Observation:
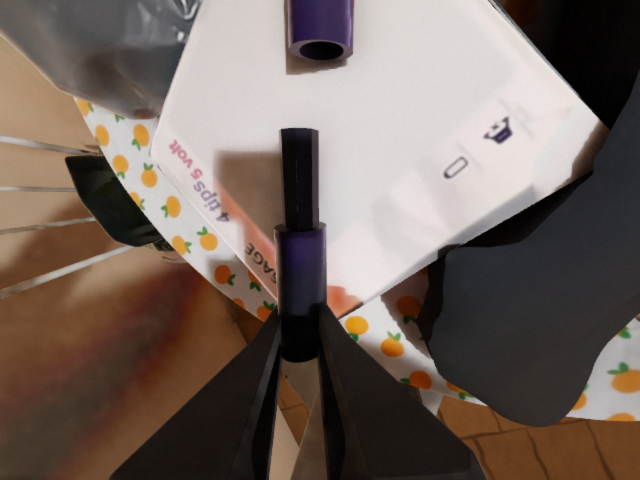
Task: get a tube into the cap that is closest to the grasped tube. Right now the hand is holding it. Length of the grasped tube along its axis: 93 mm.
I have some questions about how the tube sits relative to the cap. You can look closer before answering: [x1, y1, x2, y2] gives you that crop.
[100, 0, 480, 380]
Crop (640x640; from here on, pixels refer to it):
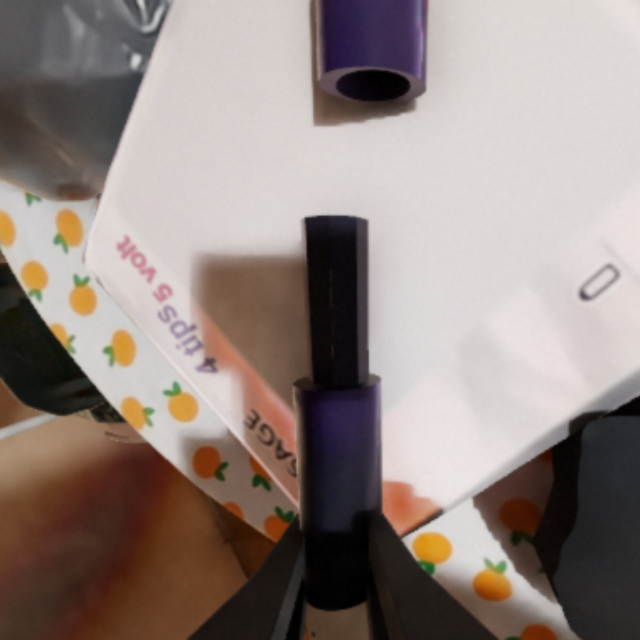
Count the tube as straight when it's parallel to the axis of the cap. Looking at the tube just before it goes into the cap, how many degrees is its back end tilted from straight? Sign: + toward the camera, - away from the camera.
+2°
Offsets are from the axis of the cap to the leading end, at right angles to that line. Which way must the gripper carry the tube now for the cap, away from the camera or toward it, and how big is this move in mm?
Away from the camera, 4.6 mm.
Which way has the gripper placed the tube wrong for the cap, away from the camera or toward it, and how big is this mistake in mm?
Toward the camera, 4.6 mm.
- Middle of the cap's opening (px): (373, 86)
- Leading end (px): (334, 220)
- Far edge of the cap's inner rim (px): (371, 101)
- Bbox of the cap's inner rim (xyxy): [335, 68, 410, 101]
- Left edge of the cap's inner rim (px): (335, 85)
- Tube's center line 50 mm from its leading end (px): (340, 445)
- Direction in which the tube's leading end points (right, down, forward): [0.00, -0.95, -0.31]
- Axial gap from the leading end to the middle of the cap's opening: 24.0 mm
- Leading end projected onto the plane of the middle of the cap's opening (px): (330, 74)
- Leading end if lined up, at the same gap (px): (372, 222)
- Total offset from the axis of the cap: 9.3 mm
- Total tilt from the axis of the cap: 2°
